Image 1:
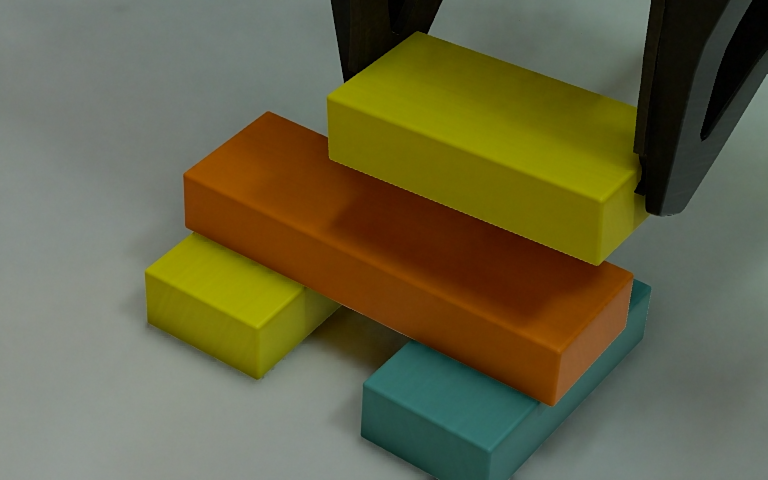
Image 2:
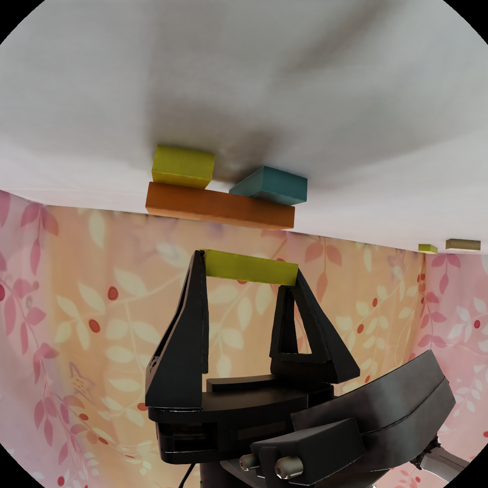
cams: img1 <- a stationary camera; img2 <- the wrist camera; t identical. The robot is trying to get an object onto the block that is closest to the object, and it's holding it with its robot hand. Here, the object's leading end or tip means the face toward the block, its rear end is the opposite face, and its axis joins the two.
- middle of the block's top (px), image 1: (402, 221)
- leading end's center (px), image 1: (501, 174)
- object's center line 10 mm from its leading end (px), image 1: (502, 128)
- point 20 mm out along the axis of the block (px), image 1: (407, 139)
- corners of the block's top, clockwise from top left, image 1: (181, 174), (269, 108), (635, 271), (558, 353)
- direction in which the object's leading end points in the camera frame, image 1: [0.02, 0.80, 0.60]
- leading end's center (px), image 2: (247, 255)
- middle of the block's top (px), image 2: (219, 220)
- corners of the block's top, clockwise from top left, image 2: (145, 207), (294, 228), (272, 230), (149, 214)
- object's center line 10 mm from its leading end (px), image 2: (245, 271)
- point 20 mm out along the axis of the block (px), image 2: (216, 253)
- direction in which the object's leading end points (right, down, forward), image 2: [0.16, -0.99, 0.06]
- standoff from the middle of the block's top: 0.0199 m
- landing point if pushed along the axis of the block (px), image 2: (250, 224)
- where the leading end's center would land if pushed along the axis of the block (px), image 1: (493, 256)
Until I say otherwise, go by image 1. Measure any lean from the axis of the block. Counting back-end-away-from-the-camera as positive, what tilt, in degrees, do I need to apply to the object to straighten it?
-2 degrees
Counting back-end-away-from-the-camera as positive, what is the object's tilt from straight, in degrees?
2 degrees
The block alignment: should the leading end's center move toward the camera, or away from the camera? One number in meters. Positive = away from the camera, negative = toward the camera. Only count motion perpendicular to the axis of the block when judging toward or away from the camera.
0.0086
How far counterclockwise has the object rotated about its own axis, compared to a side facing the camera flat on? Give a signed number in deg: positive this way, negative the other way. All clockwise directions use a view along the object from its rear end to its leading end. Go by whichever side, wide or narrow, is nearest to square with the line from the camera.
-32
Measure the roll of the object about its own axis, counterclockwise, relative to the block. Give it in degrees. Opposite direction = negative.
-1
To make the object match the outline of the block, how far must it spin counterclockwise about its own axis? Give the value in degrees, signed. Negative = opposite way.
1
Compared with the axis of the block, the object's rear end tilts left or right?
left
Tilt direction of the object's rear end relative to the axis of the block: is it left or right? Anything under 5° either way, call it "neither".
neither
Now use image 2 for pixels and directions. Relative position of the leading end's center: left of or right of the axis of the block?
right
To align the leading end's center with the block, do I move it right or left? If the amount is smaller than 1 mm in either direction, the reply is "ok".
left
